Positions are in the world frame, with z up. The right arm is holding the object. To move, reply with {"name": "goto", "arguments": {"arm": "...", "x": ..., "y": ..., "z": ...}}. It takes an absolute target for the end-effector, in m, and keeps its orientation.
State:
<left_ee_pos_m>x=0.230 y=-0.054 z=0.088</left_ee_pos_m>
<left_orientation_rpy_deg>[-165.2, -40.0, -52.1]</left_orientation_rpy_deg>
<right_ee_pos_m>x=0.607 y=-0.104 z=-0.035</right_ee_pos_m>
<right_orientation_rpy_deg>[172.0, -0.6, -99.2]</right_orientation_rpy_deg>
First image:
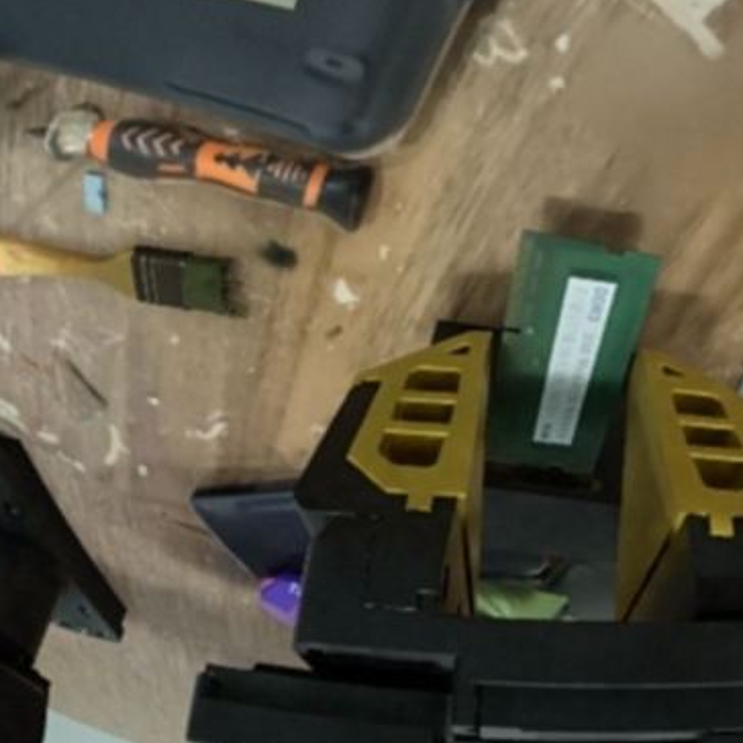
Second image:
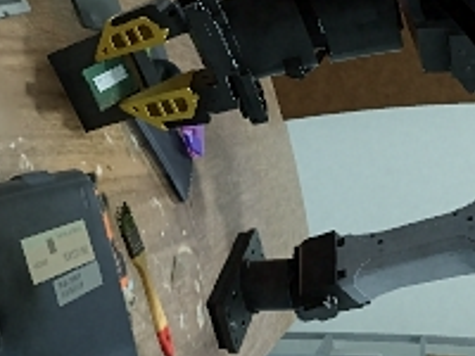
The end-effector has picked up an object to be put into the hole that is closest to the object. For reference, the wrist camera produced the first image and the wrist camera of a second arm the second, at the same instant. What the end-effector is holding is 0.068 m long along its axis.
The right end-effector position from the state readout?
x=0.607 y=-0.104 z=-0.035
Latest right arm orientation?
[172.0, -0.6, -99.2]
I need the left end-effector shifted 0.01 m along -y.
{"name": "goto", "arguments": {"arm": "left", "x": 0.230, "y": -0.064, "z": 0.088}}
